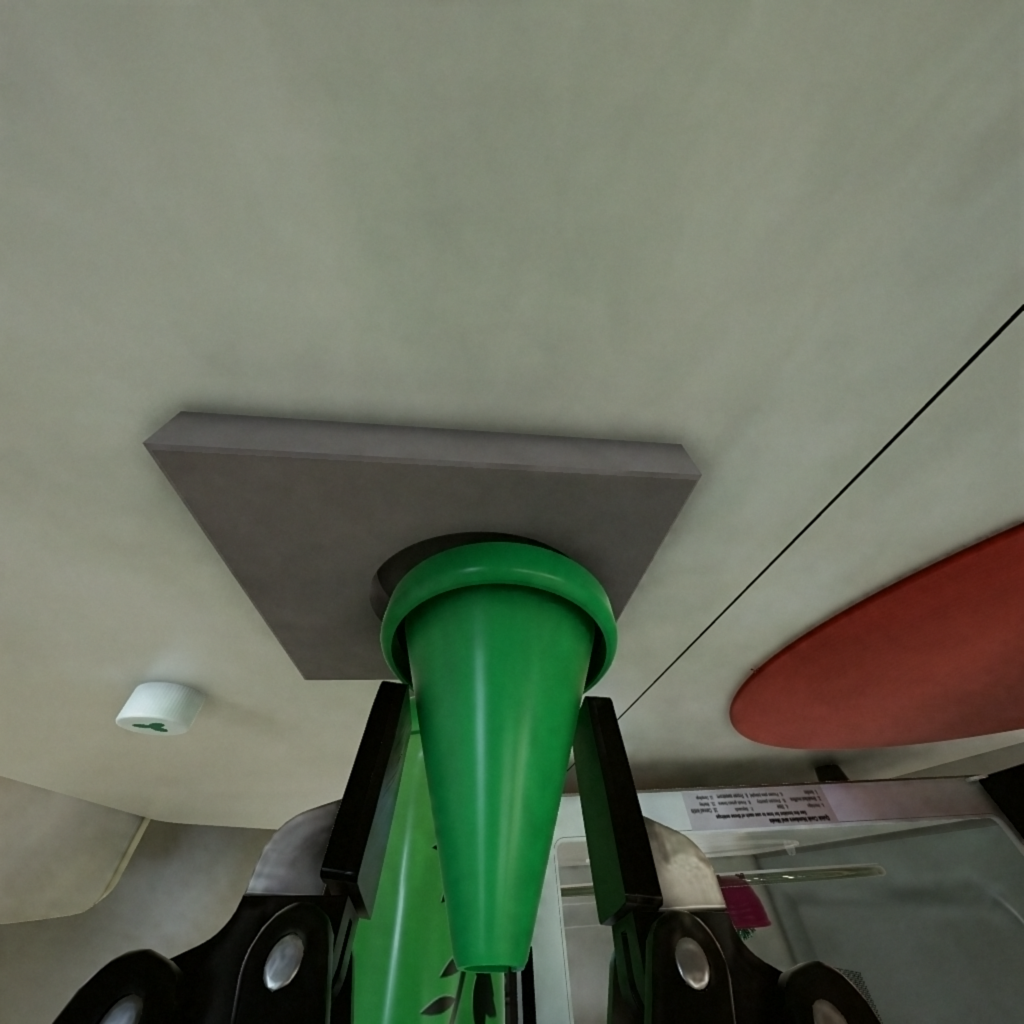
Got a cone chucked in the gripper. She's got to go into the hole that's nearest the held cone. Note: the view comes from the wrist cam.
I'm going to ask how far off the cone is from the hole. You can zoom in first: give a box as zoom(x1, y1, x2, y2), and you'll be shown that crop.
zoom(190, 320, 820, 950)
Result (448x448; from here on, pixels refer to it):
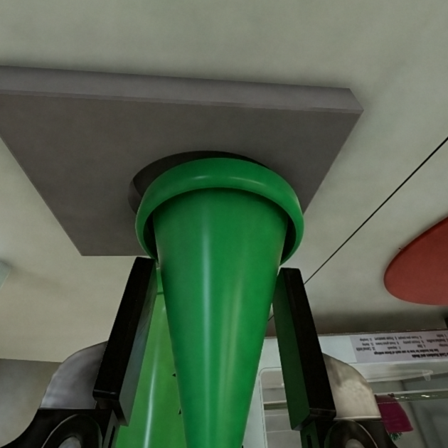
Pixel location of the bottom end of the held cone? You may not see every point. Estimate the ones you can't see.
(220, 218)
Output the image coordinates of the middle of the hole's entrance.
(206, 202)
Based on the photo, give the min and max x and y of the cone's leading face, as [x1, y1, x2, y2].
[140, 157, 299, 261]
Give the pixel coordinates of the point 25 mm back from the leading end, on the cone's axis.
(219, 274)
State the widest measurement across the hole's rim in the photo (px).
156 px
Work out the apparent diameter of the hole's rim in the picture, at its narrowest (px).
87 px
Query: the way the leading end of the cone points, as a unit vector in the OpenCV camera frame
[0.00, -0.56, 0.83]
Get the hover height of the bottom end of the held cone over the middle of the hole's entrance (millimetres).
8 mm
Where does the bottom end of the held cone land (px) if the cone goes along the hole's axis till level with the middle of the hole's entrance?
(220, 202)
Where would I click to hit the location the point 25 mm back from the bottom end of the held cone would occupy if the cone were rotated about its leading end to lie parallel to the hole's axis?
(222, 279)
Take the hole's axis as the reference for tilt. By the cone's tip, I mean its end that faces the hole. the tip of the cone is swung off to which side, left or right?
right
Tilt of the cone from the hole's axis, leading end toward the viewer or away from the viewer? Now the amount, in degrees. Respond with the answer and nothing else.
away, 9.6 deg
